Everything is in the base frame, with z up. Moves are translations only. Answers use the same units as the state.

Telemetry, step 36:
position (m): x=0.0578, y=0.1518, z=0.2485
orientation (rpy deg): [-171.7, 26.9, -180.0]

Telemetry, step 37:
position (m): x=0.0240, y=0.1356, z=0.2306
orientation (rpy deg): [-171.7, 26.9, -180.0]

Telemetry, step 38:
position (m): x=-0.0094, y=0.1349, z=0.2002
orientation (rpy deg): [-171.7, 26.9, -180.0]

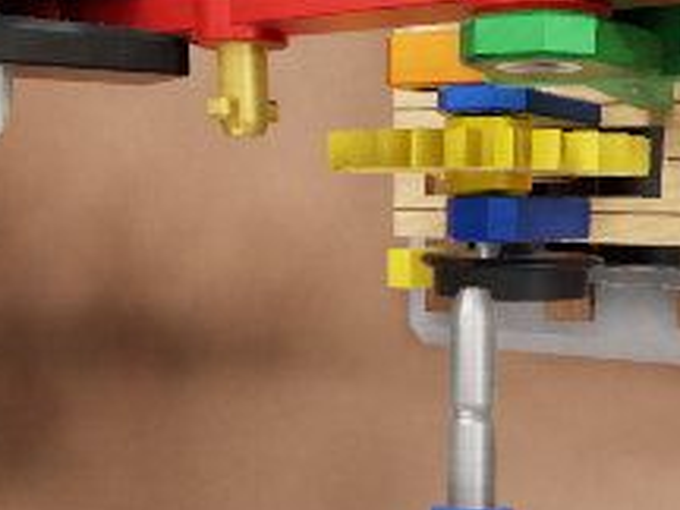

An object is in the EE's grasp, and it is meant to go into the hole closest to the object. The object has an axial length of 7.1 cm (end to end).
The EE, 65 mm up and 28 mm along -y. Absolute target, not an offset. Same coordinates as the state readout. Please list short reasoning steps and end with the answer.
Now at x=-0.0094, y=0.1349, z=0.2002
Move by x=0.0000, y=-0.0280, z=0.0650
x: -0.0094 + 0.0000 = -0.0094
y: 0.1349 - 0.0280 = 0.1069
z: 0.2002 + 0.0650 = 0.2652
=> x=-0.0094, y=0.1069, z=0.2652
